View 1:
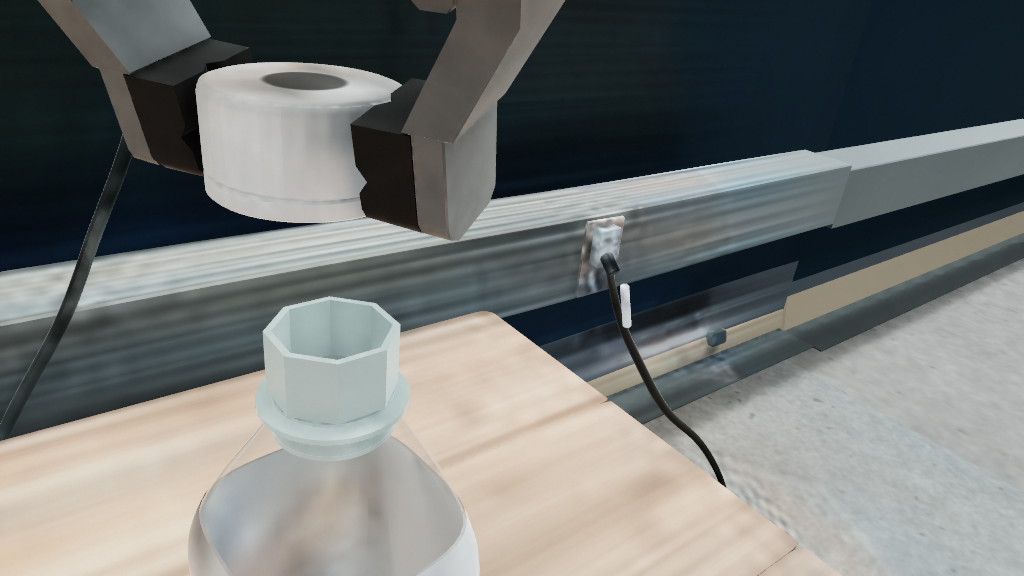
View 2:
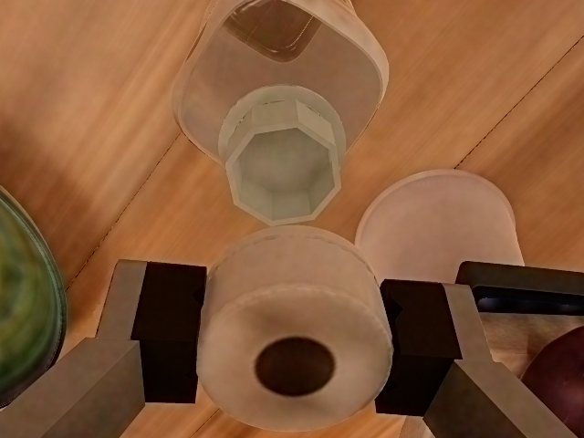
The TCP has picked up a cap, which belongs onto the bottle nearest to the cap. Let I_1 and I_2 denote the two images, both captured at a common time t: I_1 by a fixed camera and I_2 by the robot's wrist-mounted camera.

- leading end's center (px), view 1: (308, 187)
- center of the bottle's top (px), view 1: (333, 327)
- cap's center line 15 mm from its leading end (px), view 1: (305, 96)
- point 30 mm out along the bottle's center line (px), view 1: (331, 182)
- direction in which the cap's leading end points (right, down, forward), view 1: [-0.10, 0.89, 0.45]
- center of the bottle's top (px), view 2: (284, 175)
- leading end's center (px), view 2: (291, 298)
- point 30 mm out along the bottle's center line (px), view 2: (288, 251)
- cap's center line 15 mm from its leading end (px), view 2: (294, 356)
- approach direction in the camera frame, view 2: [-0.03, -0.51, 0.86]
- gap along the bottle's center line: 31.9 mm
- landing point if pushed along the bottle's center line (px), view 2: (286, 211)
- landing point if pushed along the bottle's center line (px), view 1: (313, 350)
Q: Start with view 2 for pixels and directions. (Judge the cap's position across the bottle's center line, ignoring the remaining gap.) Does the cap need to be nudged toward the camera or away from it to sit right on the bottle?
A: Toward it
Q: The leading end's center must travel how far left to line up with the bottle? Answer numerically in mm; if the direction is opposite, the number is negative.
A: 0.1
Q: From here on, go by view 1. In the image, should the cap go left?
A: No
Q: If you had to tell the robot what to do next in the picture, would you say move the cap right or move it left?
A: I'd say move it right.
